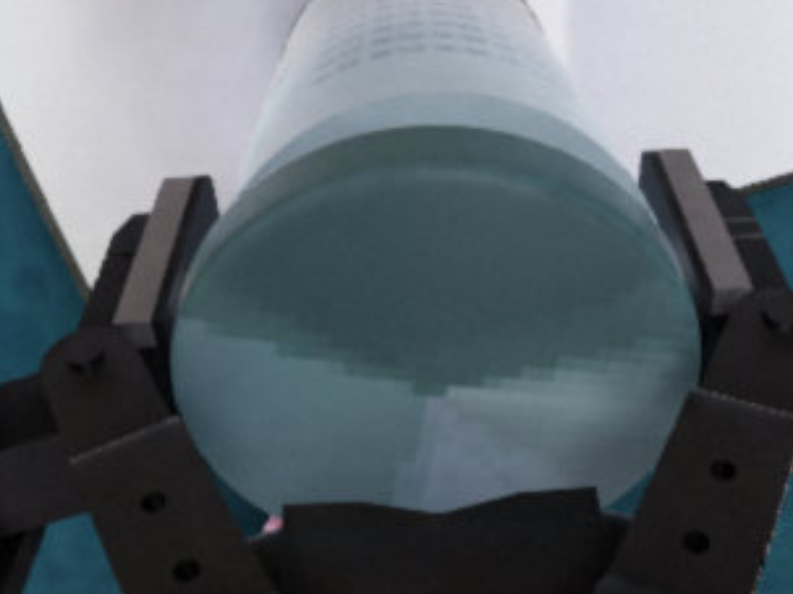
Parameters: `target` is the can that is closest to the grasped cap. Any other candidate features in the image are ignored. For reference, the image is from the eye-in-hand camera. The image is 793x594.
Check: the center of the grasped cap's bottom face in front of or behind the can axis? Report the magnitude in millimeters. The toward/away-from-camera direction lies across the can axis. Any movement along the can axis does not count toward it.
In front, 1 mm
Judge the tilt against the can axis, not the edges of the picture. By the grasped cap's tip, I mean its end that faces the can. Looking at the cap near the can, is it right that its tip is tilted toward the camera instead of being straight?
Yes
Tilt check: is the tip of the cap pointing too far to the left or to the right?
right
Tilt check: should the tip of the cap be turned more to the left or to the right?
left
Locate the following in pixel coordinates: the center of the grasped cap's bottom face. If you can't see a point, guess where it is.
[434, 346]
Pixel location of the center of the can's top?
[440, 318]
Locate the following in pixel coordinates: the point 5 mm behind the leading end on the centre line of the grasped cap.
[435, 372]
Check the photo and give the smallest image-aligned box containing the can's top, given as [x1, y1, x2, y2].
[207, 92, 672, 499]
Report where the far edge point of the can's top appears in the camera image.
[455, 500]
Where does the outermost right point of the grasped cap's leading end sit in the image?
[685, 328]
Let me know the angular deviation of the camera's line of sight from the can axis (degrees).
30 degrees
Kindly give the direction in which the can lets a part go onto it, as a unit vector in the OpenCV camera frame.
[-0.08, -0.46, 0.89]
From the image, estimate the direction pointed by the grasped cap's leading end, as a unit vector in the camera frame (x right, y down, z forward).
[-0.06, -0.61, 0.79]
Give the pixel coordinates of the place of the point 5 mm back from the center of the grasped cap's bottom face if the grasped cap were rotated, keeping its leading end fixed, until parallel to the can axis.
[436, 366]
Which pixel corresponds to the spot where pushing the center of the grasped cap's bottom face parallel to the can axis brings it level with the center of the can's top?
[432, 316]
